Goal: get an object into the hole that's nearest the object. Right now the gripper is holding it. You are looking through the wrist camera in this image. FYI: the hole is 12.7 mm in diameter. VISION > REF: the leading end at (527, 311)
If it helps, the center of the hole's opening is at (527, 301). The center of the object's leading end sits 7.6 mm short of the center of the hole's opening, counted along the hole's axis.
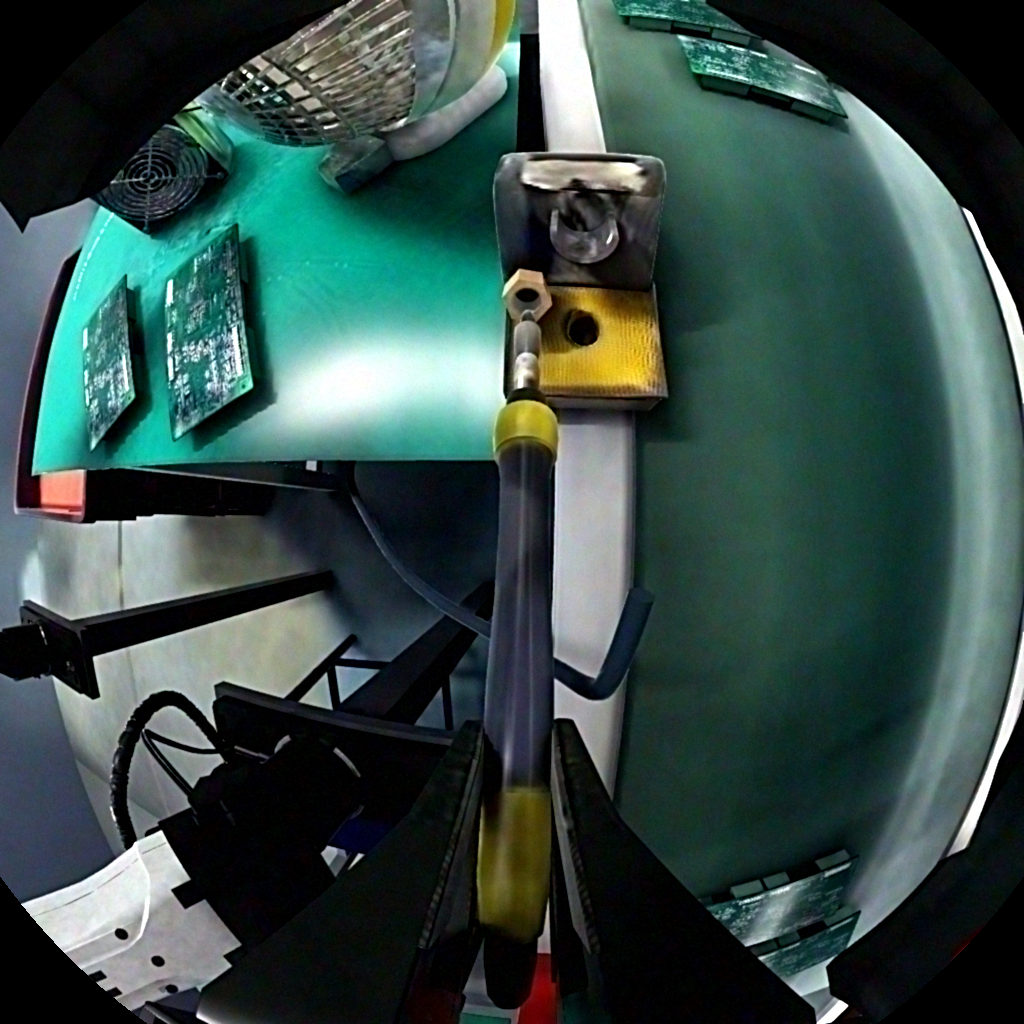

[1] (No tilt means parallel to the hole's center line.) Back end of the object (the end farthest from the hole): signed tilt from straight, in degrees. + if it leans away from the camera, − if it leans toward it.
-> 14°

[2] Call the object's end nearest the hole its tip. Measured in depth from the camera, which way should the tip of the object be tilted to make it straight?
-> Away from the camera

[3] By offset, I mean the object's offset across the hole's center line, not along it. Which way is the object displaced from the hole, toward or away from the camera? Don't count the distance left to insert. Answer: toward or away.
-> away

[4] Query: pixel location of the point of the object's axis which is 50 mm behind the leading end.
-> (526, 383)

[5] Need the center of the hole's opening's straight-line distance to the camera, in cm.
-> 20.1 cm

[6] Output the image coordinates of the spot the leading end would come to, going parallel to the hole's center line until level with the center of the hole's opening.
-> (528, 306)

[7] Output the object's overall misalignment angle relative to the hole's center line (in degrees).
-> 14°
